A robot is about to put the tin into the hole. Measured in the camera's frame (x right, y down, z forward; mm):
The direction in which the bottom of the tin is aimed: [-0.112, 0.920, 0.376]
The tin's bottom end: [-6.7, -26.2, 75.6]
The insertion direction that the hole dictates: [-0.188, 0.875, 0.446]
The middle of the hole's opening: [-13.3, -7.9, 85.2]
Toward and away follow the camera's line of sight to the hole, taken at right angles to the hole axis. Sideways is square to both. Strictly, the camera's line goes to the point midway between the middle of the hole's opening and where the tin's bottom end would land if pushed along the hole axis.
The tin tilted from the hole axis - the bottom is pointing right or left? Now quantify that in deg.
4° right

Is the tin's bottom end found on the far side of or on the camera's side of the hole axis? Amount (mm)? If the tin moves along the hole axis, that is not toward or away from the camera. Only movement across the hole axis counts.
0 mm

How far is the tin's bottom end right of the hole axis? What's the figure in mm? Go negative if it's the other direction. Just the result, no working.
3

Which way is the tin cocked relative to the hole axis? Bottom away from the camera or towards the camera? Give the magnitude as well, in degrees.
5° towards
